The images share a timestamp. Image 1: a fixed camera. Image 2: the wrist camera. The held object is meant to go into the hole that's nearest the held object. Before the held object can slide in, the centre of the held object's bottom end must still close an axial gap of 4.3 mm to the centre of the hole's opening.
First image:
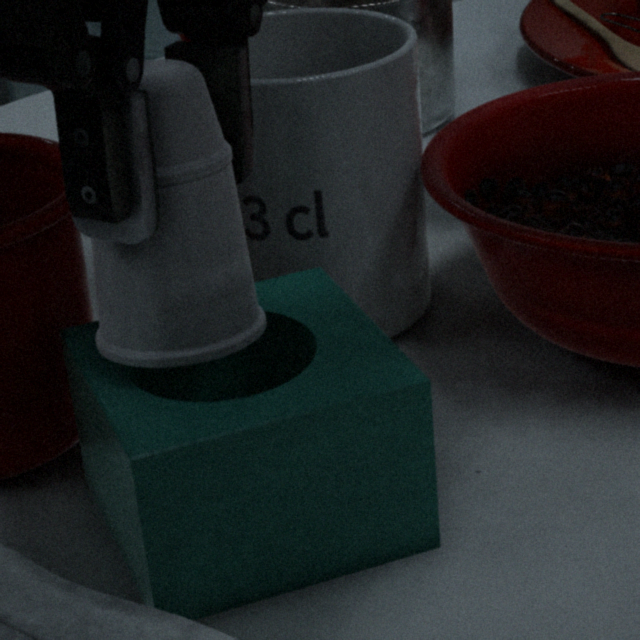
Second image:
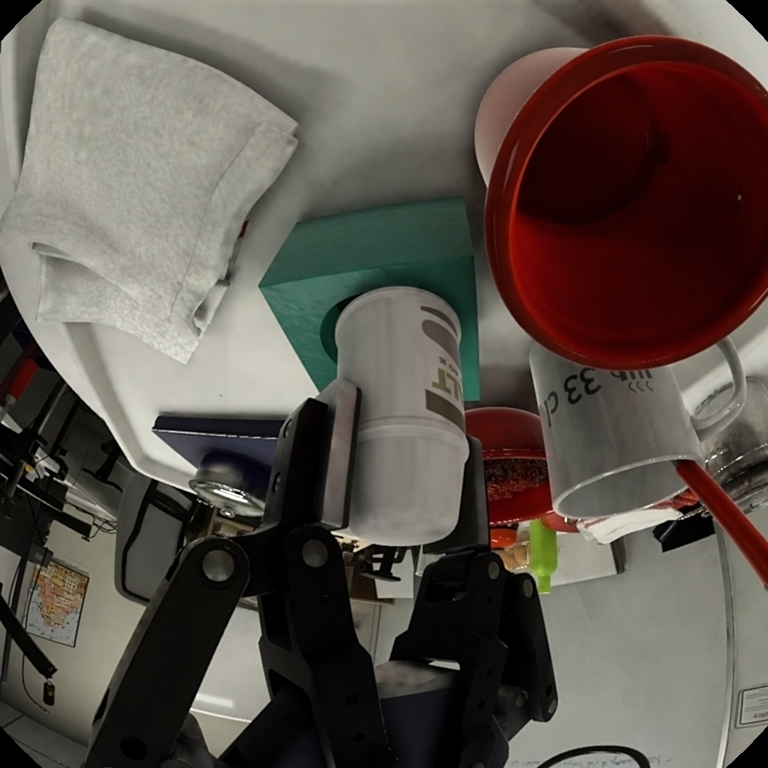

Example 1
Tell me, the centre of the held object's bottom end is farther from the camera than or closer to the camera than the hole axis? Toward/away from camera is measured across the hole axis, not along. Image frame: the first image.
Farther
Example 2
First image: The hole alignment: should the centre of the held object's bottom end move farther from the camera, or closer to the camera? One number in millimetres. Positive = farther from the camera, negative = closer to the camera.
-5.6
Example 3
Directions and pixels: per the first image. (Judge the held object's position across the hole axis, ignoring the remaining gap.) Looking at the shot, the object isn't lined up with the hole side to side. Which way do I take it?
Right
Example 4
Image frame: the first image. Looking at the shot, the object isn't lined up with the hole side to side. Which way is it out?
Left
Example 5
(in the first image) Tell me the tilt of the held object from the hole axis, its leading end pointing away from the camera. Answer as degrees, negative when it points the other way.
-6
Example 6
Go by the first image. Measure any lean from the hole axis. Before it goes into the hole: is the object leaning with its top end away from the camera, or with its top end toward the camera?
away
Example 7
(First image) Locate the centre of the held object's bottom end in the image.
(181, 334)
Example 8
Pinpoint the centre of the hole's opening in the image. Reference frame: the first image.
(220, 353)
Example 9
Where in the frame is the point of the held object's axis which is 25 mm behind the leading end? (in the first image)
(169, 245)
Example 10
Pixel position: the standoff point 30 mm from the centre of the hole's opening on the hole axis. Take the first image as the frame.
(207, 250)
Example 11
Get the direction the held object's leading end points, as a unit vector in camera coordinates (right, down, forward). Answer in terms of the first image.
[0.10, 0.93, 0.36]
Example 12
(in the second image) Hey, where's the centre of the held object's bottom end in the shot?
(398, 335)
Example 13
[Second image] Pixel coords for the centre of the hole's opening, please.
(383, 343)
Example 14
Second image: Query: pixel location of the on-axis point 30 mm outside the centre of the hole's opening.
(374, 406)
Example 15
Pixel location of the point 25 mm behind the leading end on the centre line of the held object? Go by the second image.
(399, 390)
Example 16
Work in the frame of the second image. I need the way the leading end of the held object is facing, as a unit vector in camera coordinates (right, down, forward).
[0.00, -0.80, 0.60]
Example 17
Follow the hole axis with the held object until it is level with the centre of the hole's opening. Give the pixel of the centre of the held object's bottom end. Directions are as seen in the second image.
(398, 327)
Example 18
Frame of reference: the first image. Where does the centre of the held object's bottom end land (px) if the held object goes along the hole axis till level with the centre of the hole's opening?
(183, 348)
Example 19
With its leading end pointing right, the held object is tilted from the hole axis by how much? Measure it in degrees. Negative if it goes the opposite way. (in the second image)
-6
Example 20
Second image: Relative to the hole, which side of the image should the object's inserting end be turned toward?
Right
